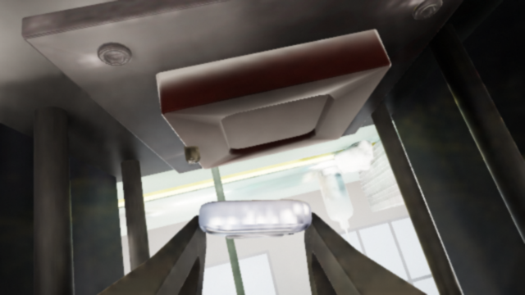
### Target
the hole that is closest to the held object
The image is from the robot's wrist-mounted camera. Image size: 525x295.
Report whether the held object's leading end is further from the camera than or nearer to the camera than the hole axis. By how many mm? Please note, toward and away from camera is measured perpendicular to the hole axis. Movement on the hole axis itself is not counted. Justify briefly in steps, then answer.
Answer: Leading end at (254, 207), hole at (275, 130)
Gap along the axis ≈ 32.3 mm
Pushed straight in, it lands at (237, 132)
Its miss has a component of 6.6 px nearer to the camera
Scale that way ≈ 0.82 px/mm
Offset = 6.6 / 0.82 = 8.0 mm
Answer: Nearer, 8.0 mm
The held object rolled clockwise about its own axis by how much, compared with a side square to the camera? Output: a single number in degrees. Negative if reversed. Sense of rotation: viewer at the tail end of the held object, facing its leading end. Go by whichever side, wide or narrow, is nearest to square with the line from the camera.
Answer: 2
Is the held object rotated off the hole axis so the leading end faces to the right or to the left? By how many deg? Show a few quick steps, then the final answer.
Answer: Leading end at (254, 207)
10 mm back along its center line: (254, 233)
If it were straight, that would be at (260, 233)
The difference has a component of 5.4 px to the left
At about 2.62 px/mm, that's 5.4 / 2.62 = 2.1 mm
Its tail end leans asin(2.1 / 10) = 12° that way, so its leading end points to the right
Answer: Right, 12 degrees
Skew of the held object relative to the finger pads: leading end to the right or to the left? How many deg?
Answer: 0 degrees
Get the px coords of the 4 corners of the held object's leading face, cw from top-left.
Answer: (196, 200), (314, 198), (294, 212), (211, 214)
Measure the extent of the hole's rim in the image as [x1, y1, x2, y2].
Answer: [214, 90, 340, 157]
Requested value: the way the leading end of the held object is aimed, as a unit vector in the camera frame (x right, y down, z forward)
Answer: [-0.03, -0.95, 0.31]
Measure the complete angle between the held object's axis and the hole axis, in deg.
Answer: 12 degrees
